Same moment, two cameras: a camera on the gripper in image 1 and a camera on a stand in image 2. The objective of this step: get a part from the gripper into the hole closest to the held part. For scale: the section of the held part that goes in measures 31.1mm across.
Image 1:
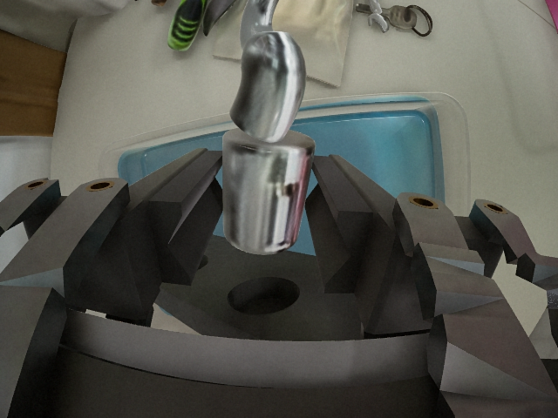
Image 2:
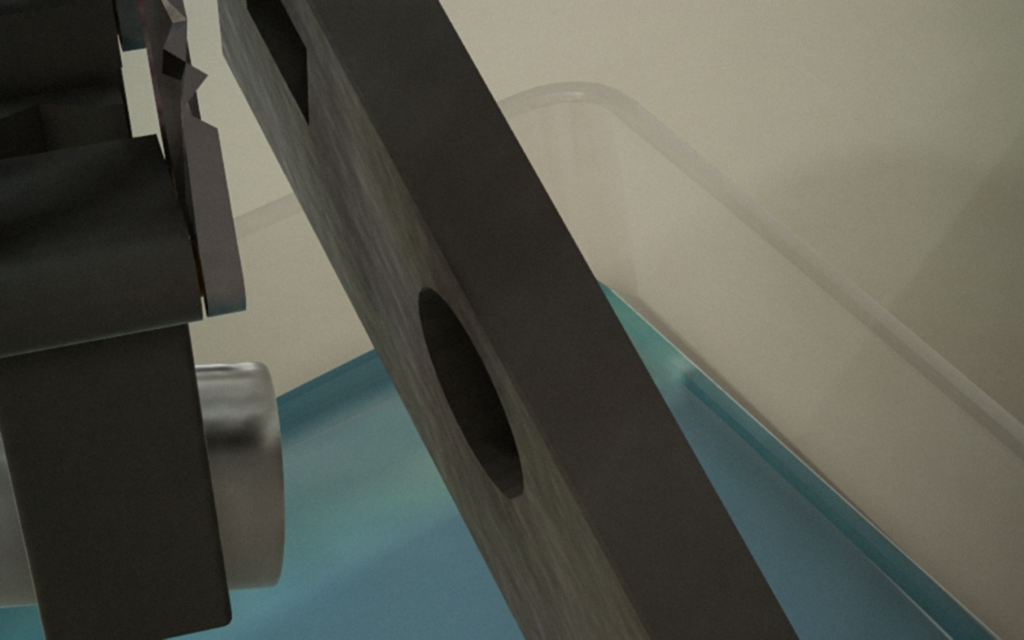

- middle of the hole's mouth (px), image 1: [263, 293]
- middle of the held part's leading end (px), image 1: [260, 231]
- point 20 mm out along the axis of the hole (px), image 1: [258, 253]
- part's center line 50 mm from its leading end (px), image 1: [272, 108]
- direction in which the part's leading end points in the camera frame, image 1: [-0.11, 0.86, 0.50]
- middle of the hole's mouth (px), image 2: [469, 394]
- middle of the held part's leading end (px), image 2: [271, 474]
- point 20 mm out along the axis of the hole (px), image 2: [340, 451]
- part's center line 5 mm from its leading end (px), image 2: [235, 476]
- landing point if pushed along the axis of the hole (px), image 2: [463, 388]
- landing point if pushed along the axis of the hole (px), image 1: [268, 293]

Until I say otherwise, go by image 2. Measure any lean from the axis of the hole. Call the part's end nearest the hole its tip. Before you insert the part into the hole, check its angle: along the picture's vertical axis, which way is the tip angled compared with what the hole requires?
Down

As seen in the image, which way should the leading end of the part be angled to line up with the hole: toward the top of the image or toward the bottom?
top

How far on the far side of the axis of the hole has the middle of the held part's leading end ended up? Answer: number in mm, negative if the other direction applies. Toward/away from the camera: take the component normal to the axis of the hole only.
2.1

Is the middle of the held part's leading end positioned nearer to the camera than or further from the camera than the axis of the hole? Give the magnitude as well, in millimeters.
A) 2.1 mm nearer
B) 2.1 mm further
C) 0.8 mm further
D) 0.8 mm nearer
B
